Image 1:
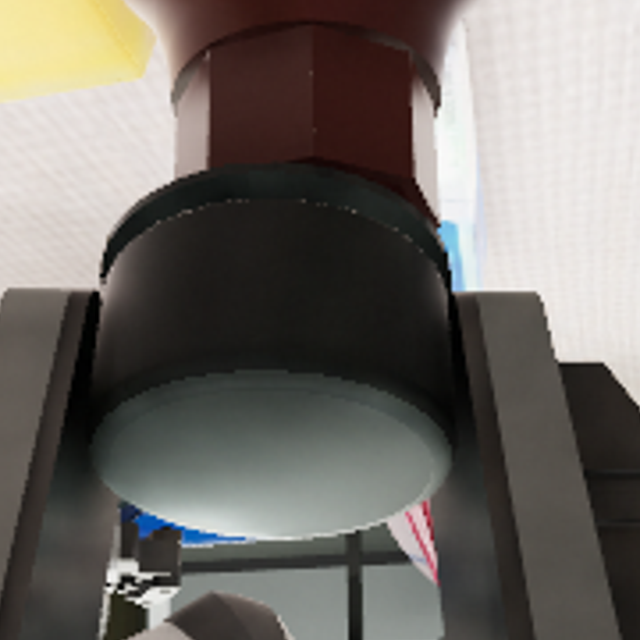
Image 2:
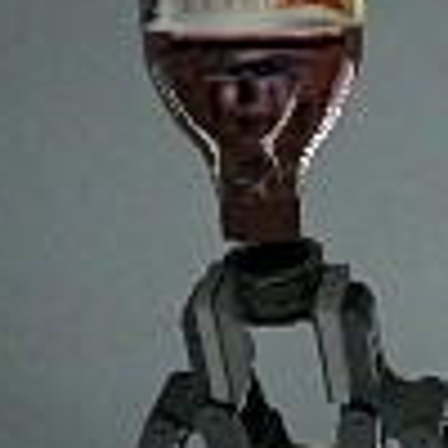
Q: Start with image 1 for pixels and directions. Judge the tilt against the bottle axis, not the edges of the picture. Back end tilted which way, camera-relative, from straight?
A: Toward the camera.
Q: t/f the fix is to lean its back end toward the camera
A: false
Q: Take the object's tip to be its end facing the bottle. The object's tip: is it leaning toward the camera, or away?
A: away
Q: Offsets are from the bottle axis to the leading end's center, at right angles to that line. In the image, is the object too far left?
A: Yes
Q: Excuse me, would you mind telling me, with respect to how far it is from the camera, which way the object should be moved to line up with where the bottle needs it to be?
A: Farther from the camera
